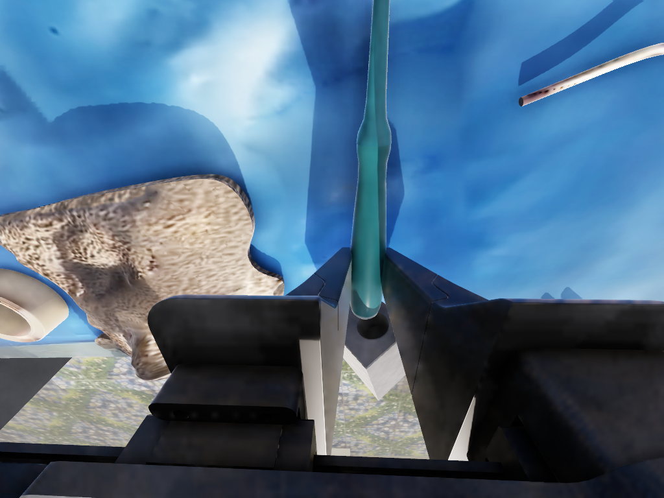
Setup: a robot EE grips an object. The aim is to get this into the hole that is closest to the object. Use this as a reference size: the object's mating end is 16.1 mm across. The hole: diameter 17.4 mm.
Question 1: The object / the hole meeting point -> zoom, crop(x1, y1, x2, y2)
crop(270, 220, 420, 370)
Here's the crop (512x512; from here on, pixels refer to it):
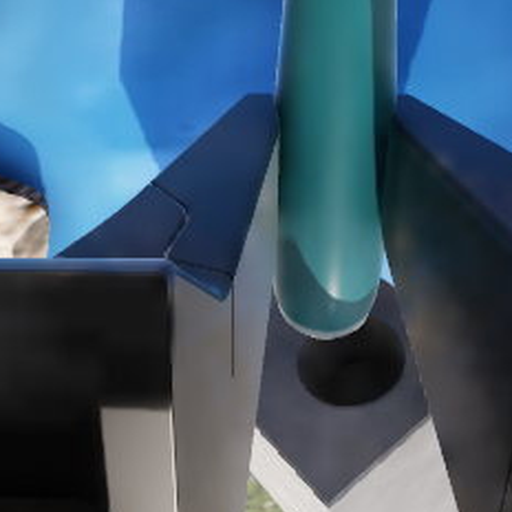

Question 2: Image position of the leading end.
(323,310)

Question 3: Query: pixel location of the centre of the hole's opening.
(350,358)

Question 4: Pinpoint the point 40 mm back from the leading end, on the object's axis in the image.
(335,93)

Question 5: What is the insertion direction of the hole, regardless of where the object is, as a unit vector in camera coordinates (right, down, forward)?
[0.29, 0.80, 0.53]

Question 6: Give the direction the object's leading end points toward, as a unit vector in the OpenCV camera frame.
[0.04, 0.82, 0.57]

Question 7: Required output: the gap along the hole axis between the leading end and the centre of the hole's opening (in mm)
12.5 mm

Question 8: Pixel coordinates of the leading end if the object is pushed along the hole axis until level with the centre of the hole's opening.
(339,362)

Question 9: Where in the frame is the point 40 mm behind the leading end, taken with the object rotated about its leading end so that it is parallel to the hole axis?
(255,100)

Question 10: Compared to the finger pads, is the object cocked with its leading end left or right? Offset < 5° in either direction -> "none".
none

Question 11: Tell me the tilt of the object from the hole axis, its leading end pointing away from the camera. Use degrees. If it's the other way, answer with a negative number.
3

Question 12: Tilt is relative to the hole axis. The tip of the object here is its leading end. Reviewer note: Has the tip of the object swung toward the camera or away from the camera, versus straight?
The tip has swung 3° away from the camera.

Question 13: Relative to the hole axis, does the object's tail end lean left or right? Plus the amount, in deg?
Right, 14°
